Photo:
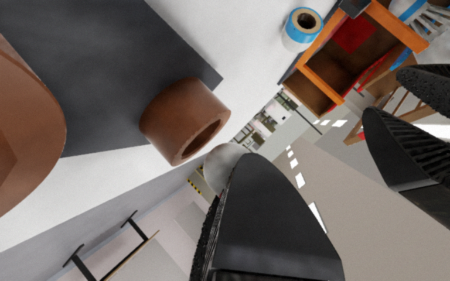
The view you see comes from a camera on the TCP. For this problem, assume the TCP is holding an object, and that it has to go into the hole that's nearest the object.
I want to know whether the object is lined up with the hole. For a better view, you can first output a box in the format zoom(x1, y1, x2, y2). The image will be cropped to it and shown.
zoom(140, 110, 240, 210)
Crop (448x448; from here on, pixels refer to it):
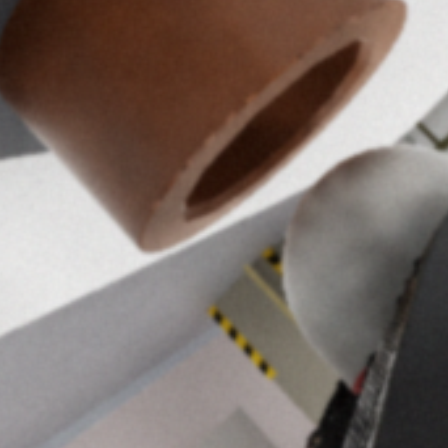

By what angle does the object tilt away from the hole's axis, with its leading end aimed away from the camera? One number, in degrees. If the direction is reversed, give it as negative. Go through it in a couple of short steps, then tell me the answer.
If it were straight, the object would be seen about 83° from end-on
It's seen about 74° from end-on
Its rear end leans 83 - 74 = 9° towards the camera, so its leading end points away from the camera
So: 9

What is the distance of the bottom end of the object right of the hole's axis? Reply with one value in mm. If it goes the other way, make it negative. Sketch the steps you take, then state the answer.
Leading end at (321, 182), hole at (281, 131)
Gap along the axis ≈ 7.7 mm
Pushed straight in, it lands at (276, 135)
Its miss has a component of 6.8 px left
Scale that way ≈ 8.47 px/mm
Offset = 6.8 / 8.47 = 0.8 mm
So: -0.8

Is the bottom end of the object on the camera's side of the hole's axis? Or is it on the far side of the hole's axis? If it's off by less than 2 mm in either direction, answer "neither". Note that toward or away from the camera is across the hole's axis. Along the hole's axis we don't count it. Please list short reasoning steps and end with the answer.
Leading end at (321, 182), hole at (281, 131)
Gap along the axis ≈ 7.7 mm
Pushed straight in, it lands at (276, 135)
Its miss has a component of 0.2 px towards the camera
Scale that way ≈ 1.66 px/mm
Offset = 0.2 / 1.66 = 0.1 mm
So: neither

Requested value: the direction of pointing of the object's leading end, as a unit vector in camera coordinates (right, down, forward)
[-0.70, -0.67, 0.27]

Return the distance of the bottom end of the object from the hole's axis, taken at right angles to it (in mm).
0.8
